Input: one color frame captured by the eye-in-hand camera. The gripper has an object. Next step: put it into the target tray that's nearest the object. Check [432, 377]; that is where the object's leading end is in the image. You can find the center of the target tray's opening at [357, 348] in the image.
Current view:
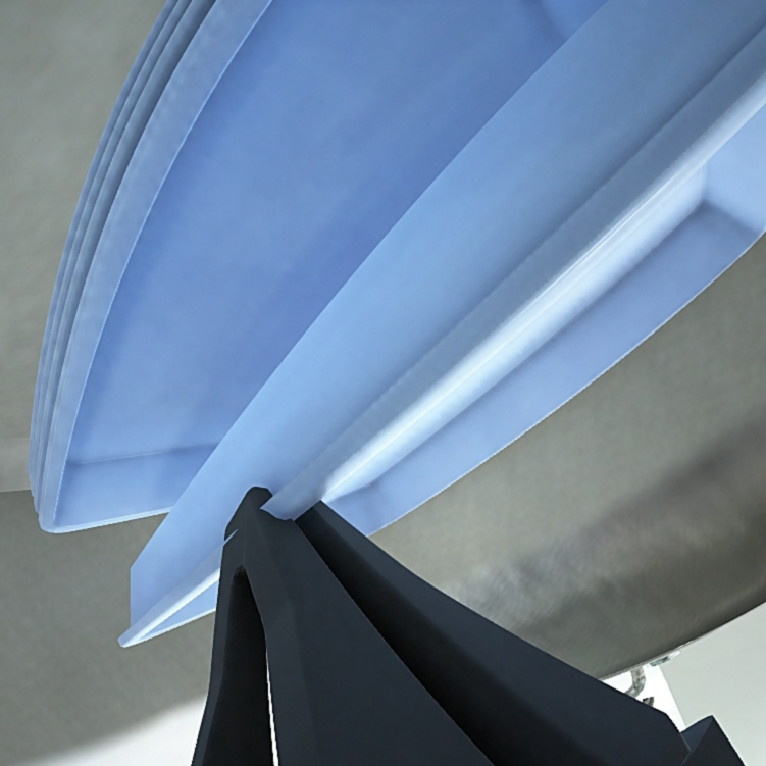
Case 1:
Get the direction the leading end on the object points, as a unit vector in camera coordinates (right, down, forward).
[-0.50, -0.81, 0.30]
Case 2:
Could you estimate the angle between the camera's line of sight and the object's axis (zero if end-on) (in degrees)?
75°
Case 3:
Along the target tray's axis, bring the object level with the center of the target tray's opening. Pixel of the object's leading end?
[403, 330]
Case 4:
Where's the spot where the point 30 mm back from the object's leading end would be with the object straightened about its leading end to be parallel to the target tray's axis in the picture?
[473, 448]
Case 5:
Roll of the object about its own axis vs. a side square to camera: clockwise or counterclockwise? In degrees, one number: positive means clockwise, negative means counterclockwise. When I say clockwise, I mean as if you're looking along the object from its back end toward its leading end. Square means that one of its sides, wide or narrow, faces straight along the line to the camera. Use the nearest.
-28
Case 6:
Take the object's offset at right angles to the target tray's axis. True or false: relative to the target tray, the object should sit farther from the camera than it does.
False
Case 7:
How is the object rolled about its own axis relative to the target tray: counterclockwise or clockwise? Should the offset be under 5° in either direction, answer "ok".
ok
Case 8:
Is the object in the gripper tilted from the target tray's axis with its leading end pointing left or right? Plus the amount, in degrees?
left, 3°
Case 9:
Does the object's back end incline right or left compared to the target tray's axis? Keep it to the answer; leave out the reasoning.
right
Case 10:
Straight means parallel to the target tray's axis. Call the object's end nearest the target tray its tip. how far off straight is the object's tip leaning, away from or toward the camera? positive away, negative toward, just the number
-2°
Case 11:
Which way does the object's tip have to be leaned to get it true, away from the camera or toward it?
Away
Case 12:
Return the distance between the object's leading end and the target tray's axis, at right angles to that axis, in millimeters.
19.6 mm
